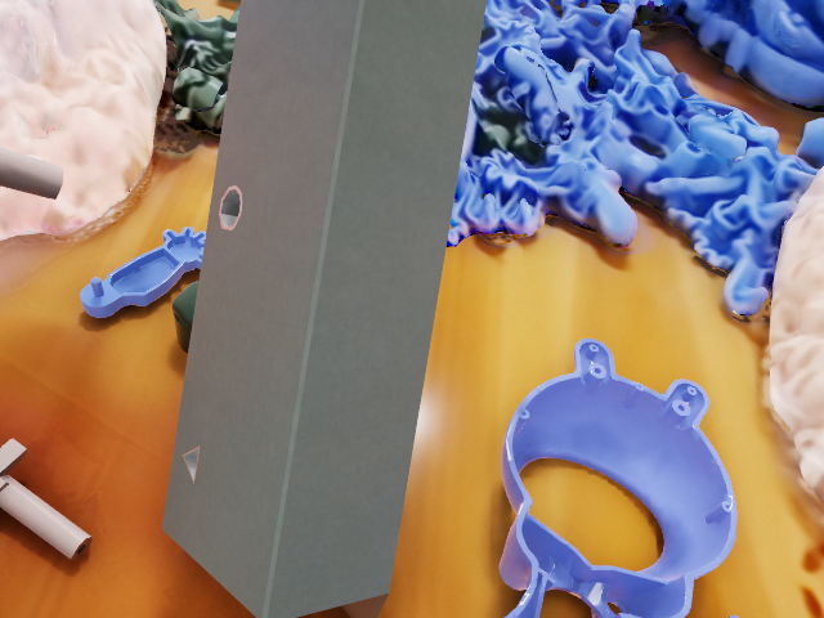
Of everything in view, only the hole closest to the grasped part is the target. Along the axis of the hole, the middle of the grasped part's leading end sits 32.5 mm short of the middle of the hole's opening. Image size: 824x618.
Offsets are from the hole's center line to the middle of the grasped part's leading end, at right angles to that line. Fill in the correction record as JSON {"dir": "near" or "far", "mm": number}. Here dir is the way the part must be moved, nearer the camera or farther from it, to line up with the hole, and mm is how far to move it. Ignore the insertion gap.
{"dir": "near", "mm": 1.7}
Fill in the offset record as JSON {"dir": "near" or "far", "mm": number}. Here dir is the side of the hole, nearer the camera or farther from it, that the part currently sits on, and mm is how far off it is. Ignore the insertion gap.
{"dir": "far", "mm": 1.7}
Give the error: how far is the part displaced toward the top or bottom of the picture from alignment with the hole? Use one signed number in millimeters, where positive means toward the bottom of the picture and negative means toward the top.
+2.1 mm
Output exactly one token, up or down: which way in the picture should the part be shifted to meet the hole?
up
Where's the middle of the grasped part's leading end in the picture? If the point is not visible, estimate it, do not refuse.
(56, 183)
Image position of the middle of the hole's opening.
(230, 208)
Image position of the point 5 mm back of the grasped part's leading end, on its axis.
(25, 175)
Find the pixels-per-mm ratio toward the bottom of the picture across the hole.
4.9
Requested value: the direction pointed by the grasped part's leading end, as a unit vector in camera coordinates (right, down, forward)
[0.66, 0.17, 0.73]
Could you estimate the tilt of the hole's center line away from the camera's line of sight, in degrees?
63°
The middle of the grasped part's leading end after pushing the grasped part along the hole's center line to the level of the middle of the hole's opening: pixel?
(224, 217)
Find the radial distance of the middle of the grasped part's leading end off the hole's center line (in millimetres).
2.7 mm
